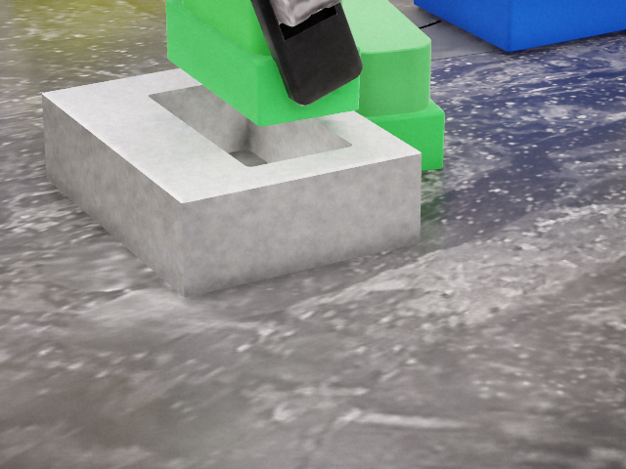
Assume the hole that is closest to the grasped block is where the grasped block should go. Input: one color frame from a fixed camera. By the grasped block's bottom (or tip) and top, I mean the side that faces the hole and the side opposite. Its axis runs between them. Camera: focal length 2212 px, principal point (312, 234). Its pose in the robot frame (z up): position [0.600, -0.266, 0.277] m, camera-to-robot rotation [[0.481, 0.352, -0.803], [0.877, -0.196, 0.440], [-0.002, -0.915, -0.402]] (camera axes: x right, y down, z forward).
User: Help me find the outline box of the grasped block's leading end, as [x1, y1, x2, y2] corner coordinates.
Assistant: [166, 43, 360, 127]
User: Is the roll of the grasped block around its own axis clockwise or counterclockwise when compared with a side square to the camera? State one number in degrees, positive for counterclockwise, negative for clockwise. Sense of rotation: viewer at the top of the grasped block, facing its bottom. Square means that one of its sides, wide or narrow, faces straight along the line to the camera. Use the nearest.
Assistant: 26
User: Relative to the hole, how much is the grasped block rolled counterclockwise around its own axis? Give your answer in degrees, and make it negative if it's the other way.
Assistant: -2
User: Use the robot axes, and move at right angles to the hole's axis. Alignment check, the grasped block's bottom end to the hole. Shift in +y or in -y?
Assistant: -y
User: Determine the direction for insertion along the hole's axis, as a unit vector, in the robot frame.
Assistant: [0.00, 0.00, -1.00]
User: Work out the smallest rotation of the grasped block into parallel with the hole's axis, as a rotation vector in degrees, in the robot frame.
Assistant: [0, 0, 0]
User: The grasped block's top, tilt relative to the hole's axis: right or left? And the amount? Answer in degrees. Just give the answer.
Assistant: right, 1°
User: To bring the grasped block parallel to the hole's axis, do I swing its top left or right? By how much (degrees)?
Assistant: left, 1°
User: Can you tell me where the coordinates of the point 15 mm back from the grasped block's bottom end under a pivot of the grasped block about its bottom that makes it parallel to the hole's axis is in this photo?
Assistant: (259, 33)
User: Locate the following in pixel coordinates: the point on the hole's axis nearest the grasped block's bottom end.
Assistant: (247, 95)
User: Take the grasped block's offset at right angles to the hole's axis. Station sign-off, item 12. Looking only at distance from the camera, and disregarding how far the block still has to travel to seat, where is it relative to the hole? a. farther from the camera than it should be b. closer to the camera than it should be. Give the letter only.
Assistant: a
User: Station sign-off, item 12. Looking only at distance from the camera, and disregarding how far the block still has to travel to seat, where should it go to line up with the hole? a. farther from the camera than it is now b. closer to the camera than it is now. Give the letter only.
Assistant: b
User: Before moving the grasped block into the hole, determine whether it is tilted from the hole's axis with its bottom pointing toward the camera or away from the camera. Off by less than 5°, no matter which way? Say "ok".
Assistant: ok
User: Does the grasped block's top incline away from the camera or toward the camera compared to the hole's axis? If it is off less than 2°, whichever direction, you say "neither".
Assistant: neither
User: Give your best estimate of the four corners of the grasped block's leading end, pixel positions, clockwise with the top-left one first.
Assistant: (166, 58), (261, 43), (360, 109), (259, 127)
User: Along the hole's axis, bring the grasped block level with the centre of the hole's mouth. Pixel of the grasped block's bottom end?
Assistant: (260, 107)
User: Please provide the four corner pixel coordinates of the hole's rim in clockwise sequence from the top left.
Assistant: (146, 95), (246, 76), (354, 145), (247, 167)
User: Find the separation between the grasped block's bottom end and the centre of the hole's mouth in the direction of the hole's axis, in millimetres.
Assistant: 7 mm
